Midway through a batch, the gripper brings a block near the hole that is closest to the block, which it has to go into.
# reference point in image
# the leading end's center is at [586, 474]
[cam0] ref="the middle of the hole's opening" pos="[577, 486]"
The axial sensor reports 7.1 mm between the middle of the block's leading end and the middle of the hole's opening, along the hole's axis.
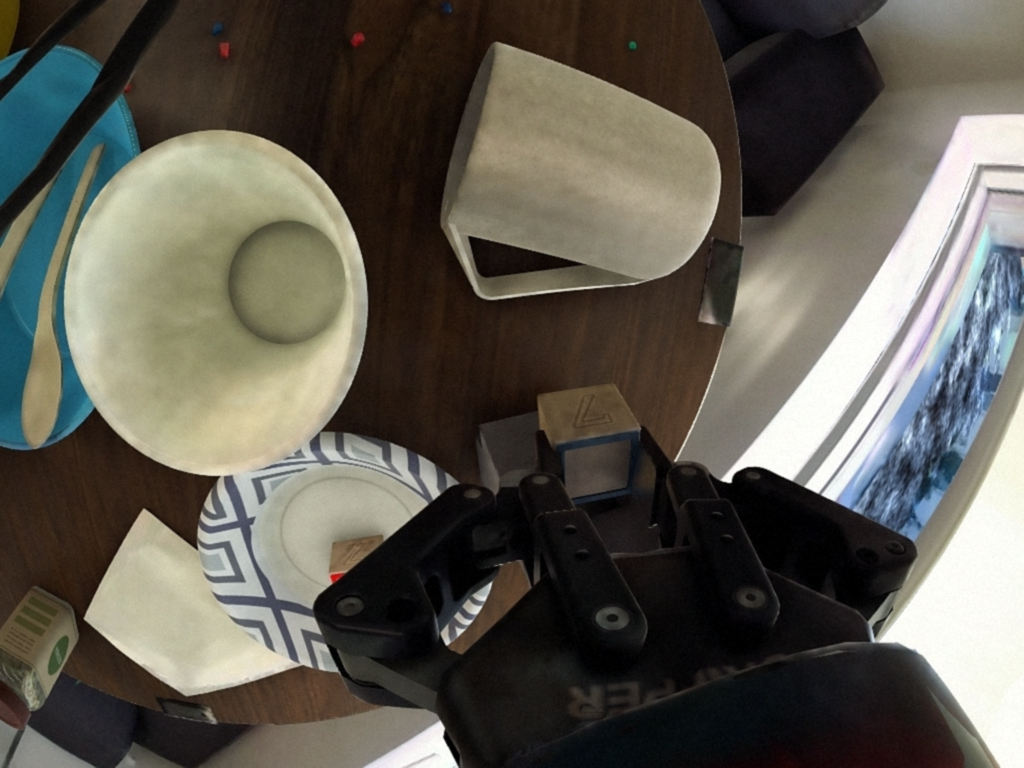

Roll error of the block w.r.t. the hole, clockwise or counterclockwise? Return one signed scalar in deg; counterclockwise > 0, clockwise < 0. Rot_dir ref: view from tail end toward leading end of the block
-8

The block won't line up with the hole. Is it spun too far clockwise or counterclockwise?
It's spun 8° too far clockwise.

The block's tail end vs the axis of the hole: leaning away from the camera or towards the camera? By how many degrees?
1° away

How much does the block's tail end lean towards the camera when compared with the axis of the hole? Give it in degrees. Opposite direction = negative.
-1

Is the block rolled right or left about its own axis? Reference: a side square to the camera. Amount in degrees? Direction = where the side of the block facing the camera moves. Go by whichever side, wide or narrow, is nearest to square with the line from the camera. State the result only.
16° right

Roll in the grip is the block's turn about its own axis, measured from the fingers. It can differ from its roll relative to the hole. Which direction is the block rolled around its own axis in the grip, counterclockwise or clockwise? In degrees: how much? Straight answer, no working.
7° counterclockwise
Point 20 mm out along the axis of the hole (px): [578, 448]
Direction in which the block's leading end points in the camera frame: [0.08, 0.85, 0.52]
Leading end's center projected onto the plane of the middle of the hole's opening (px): [585, 487]
